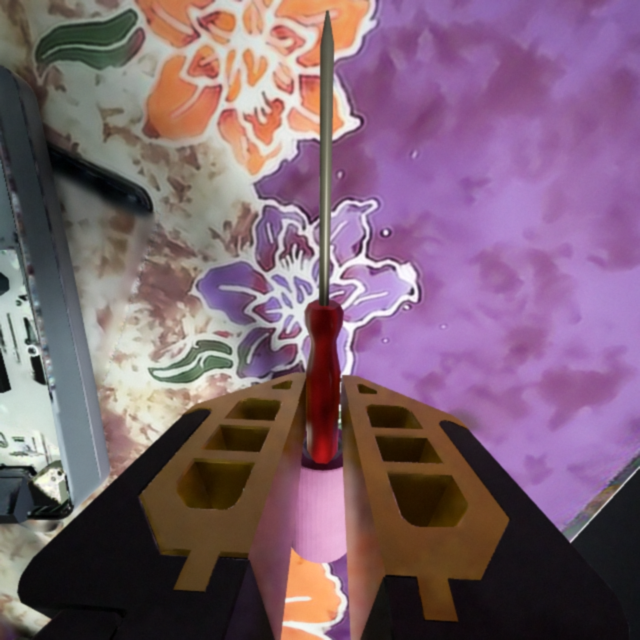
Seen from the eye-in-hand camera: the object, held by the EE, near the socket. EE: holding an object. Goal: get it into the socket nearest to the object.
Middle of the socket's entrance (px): (322, 445)
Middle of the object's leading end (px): (322, 455)
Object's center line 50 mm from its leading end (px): (323, 330)
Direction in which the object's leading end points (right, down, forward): [-0.01, 0.92, 0.39]
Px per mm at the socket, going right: 2.5
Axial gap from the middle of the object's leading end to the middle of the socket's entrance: 2.6 mm
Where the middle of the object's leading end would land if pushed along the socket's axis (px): (322, 462)

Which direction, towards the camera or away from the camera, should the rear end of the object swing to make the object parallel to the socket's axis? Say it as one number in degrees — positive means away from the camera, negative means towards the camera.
11.1

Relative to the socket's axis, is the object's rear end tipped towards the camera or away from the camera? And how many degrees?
Towards, 11.1°

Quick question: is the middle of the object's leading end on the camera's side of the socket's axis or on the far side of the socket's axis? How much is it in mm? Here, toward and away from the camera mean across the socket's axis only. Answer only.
Camera's side, 9.5 mm
